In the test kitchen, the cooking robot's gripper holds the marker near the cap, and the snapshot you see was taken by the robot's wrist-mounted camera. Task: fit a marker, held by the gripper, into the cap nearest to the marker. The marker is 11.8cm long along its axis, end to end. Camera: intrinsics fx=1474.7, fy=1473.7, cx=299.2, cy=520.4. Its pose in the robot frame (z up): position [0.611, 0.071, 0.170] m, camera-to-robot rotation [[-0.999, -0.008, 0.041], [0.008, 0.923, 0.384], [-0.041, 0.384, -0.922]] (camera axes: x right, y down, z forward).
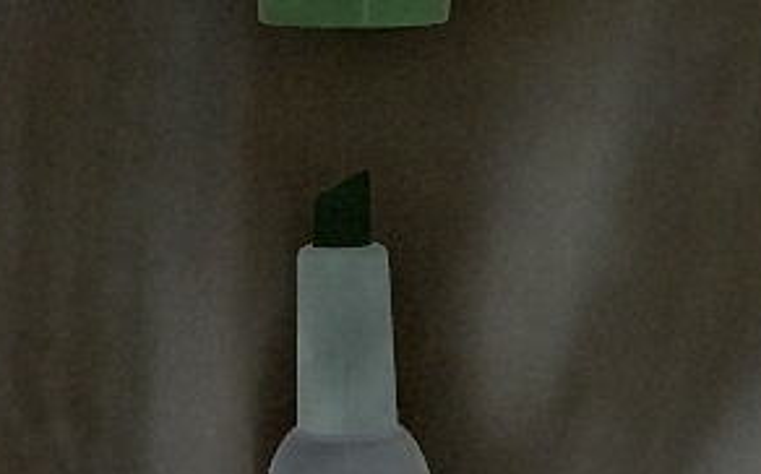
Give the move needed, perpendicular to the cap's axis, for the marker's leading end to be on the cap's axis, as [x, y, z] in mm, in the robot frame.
[-0.2, 0.0, 2.6]
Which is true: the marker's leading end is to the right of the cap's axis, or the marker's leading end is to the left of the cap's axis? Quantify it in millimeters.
left, 0.2 mm
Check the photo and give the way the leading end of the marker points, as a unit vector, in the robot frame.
[0.03, -0.99, -0.10]
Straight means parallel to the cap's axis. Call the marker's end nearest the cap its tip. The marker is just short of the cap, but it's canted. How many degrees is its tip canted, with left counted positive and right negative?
+1.7°
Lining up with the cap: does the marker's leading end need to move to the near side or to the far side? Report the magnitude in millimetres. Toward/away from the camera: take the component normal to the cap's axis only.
Hard to tell from this view: somewhere between 9.0 mm to the near side and 5.0 mm to the far side. A closer look or another angle would help.
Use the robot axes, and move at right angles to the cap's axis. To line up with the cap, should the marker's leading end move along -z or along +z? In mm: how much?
Unclear from this view: somewhere between 9.0 mm -z and 5.0 mm +z. A closer look or another angle would help.
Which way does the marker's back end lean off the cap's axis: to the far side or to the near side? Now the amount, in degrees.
near side, 5.8°
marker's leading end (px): [350, 169]
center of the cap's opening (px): [353, 20]
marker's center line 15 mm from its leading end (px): [354, 339]
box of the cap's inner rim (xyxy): [272, 15, 434, 26]
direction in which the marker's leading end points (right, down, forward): [-0.03, -0.96, -0.28]
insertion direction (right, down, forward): [-0.01, -0.92, -0.38]
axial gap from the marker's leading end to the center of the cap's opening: 12.5 mm
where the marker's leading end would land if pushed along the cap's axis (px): [351, 18]
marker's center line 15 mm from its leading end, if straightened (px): [349, 336]
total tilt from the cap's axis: 6.0°
